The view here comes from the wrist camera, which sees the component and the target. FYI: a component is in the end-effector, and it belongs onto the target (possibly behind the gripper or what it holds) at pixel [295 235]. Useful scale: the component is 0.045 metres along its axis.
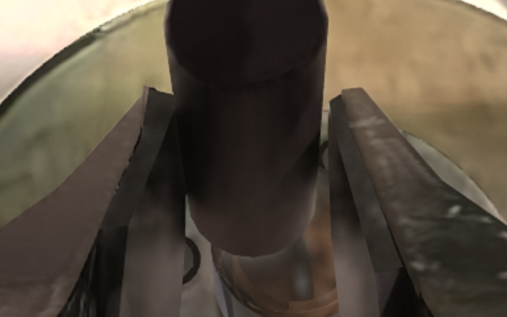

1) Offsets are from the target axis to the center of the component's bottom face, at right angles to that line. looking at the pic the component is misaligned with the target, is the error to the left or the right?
to the left
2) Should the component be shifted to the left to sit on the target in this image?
No
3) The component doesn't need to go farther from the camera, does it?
No, it doesn't.
